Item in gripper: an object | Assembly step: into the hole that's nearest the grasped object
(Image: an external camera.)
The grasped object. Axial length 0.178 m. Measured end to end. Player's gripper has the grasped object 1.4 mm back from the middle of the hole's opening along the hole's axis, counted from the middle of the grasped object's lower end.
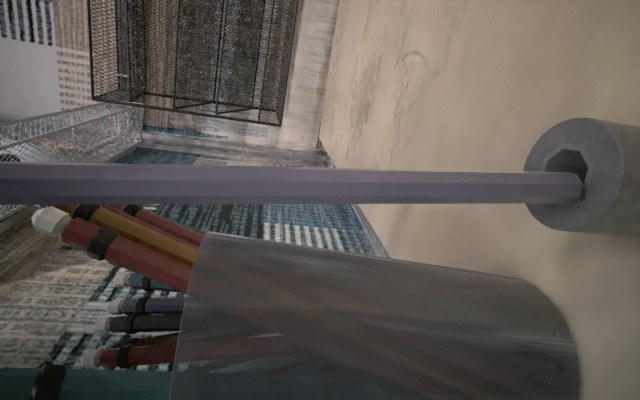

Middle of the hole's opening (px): (563,174)
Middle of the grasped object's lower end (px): (571,187)
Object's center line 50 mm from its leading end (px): (360,185)
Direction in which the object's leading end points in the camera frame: [0.98, 0.00, 0.20]
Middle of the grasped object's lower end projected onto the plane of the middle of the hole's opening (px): (576,188)
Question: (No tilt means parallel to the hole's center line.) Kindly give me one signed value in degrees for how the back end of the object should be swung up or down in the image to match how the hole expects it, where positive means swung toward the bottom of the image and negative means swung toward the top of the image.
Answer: -5.5°
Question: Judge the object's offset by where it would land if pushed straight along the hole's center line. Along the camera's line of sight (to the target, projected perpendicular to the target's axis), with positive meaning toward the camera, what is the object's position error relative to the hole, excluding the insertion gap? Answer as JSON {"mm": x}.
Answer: {"mm": 4.1}
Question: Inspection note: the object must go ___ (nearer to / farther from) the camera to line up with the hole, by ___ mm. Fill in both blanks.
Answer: Farther from, 4.1 mm
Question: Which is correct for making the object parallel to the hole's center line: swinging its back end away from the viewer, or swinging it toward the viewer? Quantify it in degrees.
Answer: Away, 2.3 degrees
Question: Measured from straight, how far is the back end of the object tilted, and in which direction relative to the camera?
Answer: 2.3°, toward the camera
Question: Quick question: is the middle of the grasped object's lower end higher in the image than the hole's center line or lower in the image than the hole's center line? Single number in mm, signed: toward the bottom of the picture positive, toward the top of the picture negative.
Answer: 2.8
